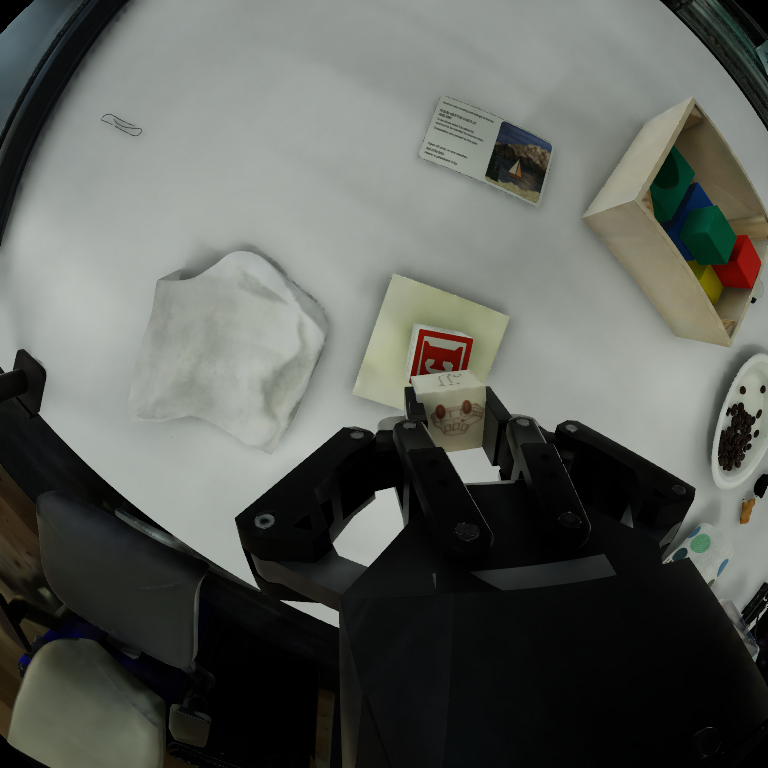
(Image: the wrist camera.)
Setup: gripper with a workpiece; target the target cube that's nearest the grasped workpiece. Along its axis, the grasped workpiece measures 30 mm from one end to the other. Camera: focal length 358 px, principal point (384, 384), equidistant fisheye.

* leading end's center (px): (442, 400)
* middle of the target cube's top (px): (441, 361)
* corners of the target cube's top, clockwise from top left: (419, 327), (474, 338), (462, 392), (408, 383)
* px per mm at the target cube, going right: 1.9
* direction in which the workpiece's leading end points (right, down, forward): [-0.01, -0.25, 0.97]
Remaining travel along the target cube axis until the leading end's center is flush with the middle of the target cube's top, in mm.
Hard to tell from nearly end-on: probably 0 to 14 mm. A side view would help.
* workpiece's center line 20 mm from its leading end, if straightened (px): (450, 412)
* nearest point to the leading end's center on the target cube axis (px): (444, 363)
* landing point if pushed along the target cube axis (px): (439, 396)
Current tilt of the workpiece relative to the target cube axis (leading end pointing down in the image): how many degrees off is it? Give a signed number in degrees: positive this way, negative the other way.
-1
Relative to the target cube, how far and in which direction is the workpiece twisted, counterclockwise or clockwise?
It's twisted 17° counterclockwise.
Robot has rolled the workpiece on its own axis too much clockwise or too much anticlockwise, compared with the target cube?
anticlockwise
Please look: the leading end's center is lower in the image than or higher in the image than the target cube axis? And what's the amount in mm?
19.0 mm lower
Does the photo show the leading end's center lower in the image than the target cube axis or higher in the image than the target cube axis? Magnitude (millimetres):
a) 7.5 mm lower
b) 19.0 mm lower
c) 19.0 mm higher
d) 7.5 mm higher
b
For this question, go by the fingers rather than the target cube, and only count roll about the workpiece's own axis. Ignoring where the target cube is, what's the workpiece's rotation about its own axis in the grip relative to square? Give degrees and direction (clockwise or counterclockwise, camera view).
7° counterclockwise
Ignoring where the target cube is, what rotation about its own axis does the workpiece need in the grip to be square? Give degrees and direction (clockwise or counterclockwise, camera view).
7° clockwise
